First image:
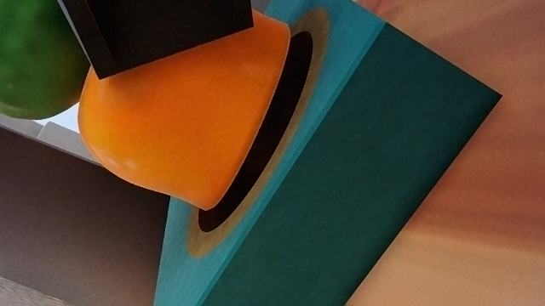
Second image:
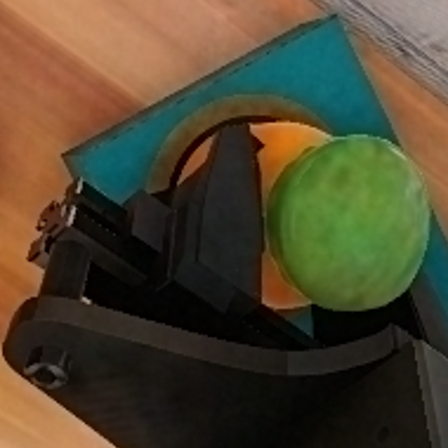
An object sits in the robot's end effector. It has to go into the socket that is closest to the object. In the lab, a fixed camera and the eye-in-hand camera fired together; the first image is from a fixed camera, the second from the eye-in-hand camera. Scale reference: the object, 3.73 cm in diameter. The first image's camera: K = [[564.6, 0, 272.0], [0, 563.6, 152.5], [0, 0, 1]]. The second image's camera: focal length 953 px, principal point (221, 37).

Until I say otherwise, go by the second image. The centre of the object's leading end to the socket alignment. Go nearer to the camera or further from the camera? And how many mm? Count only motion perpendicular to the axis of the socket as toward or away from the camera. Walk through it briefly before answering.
The second image: leading end at (249, 208), socket at (255, 208)
The first image: leading end at (247, 118), socket at (251, 129)
Let g be the gap along the axis, d the offset away from the second image's camera, and s the offset downward in the second image
s ≈ 0.2 mm
In the second image it looks -1.4 mm out along the axis: 0.39 g + 0.92 d = -1.4
In the first image it looks 1.6 mm out along the axis: 0.97 g + 0.18 d + 0.13 s = 1.6
Solving: g = 2.1 mm, d = -2.4 mm
Answer: 2.4 mm further
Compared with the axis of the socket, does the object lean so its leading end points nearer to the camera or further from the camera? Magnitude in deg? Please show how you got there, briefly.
Leading end at (249, 208)
30 mm back along its center line: (324, 219)
If it were straight, that would be at (309, 218)
The difference has a component of 15.2 px further from the camera
At about 4.77 px/mm, that's 15.2 / 4.77 = 3.2 mm
Its rear end leans asin(3.2 / 30) = 6° that way, so its leading end points nearer to the camera
Answer: 6° nearer
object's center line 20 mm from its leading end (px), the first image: (144, 73)
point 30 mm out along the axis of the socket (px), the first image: (101, 51)
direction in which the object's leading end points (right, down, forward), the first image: [0.90, 0.39, 0.20]
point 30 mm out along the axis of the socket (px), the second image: (315, 218)
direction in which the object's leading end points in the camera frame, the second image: [-0.45, 0.09, 0.89]
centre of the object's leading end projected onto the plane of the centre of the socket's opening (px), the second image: (245, 208)
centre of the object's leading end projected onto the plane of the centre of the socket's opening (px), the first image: (256, 123)
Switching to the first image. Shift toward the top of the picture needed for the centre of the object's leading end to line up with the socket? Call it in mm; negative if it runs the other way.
-1.5
